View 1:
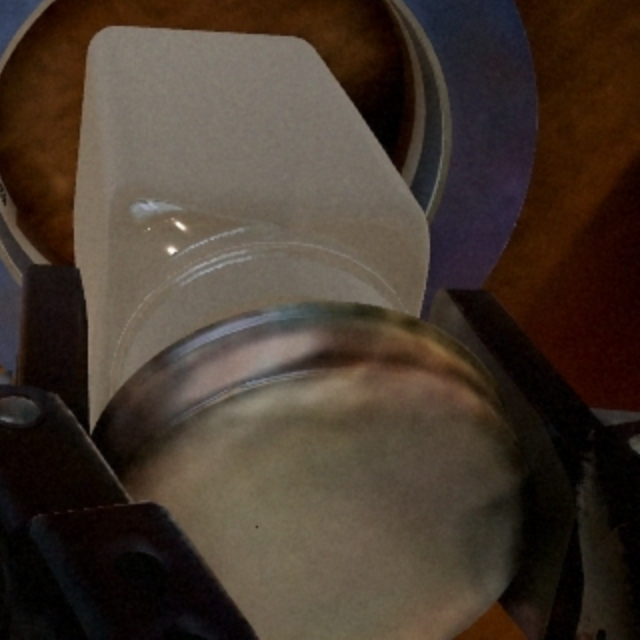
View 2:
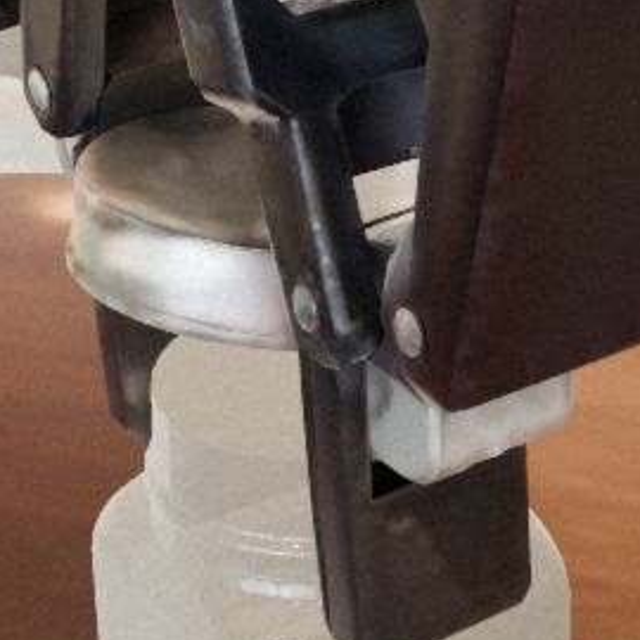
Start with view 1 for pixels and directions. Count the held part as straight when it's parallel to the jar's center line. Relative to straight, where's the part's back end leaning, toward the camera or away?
It's leaning away from the camera.

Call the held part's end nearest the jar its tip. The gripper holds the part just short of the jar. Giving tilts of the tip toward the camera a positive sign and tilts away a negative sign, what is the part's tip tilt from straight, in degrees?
+9°

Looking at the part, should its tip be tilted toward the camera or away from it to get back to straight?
away

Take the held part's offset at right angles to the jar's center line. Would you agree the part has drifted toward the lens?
Yes
